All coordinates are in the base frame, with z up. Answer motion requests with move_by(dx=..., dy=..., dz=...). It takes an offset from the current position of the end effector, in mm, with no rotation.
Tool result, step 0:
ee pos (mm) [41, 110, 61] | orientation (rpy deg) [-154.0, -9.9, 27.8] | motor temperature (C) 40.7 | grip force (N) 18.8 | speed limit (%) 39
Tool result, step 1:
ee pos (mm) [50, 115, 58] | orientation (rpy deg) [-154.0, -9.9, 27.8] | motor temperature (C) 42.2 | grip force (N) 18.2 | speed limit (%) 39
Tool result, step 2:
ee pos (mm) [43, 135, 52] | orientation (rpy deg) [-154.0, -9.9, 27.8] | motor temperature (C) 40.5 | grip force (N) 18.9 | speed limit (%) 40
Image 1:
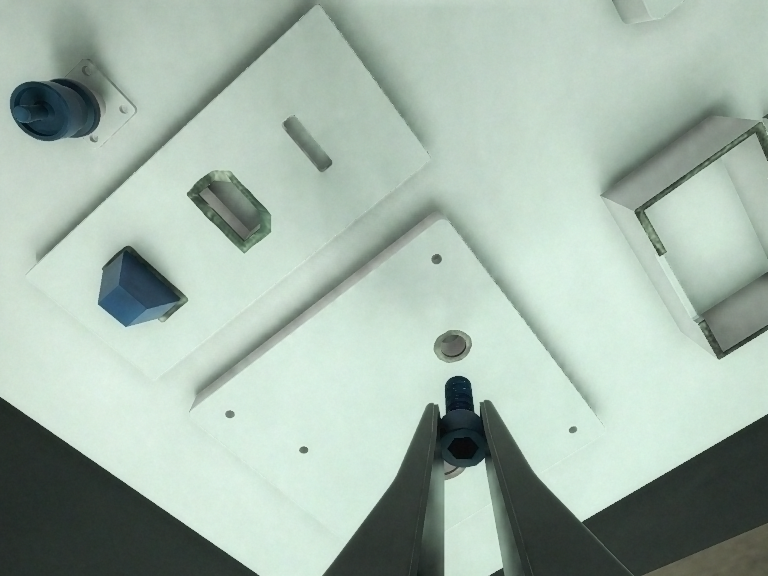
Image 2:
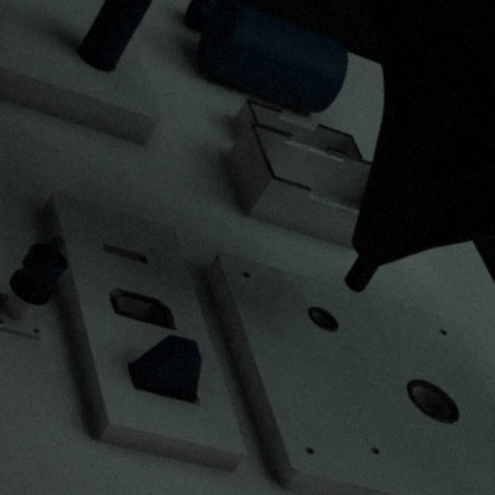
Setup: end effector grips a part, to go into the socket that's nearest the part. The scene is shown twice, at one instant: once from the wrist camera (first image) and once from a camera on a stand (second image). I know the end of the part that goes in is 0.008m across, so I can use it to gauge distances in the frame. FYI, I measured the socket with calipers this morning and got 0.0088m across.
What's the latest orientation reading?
[-154.0, -9.9, 27.8]
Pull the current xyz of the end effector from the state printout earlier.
[43, 135, 52]
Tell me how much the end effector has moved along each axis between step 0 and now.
[2, 25, -9]
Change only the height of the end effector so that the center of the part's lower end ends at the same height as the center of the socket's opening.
move_by(dx=0, dy=0, dz=-20)
